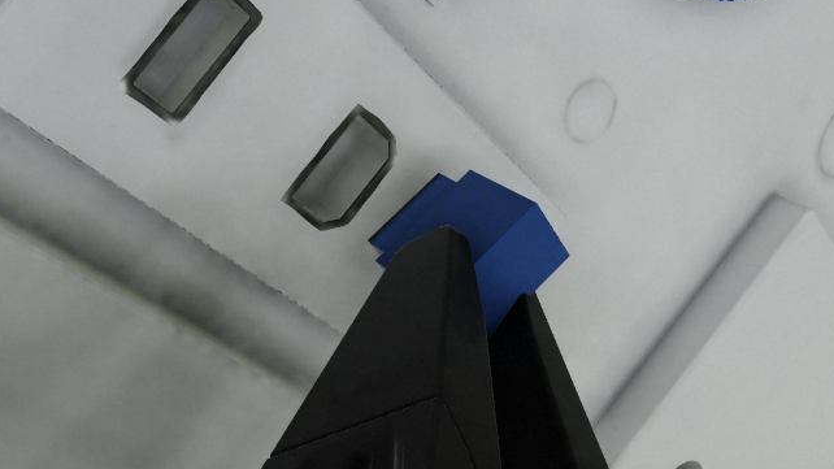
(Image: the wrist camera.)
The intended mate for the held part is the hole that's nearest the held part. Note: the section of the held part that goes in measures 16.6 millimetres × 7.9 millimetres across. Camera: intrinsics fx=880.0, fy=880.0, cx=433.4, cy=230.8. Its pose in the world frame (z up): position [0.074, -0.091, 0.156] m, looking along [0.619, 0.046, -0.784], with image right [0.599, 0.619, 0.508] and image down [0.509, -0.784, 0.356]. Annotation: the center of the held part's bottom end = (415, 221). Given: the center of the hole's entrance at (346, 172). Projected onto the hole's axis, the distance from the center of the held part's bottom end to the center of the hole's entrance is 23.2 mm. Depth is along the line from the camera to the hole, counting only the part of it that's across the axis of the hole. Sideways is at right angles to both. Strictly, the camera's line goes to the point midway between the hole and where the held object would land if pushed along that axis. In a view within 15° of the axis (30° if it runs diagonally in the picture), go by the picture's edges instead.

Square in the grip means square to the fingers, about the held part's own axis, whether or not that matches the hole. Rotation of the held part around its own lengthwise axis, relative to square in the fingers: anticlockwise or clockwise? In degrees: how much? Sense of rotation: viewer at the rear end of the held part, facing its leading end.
clockwise, 14 degrees
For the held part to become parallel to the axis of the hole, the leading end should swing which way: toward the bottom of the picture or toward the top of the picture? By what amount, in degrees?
up, 1 degree
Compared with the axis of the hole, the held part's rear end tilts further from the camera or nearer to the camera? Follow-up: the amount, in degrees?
nearer, 1 degree
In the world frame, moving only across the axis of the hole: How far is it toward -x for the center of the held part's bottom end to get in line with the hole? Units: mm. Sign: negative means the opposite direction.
+2
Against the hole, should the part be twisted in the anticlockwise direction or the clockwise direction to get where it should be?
anticlockwise
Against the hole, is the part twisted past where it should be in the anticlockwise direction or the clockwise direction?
clockwise
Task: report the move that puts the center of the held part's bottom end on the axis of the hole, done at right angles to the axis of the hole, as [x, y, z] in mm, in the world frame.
[-2.4, -0.2, 0.0]
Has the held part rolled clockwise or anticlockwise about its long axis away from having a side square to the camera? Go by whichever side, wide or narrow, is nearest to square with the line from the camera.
clockwise
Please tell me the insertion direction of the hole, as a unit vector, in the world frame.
[0.00, 0.00, -1.00]
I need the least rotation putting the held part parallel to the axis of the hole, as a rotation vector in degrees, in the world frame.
[1, 1, 0]
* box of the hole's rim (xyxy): [293, 115, 390, 222]
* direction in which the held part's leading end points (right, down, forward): [-0.51, -0.33, 0.79]
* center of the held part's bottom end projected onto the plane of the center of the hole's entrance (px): (355, 179)
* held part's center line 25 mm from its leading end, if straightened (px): (499, 281)
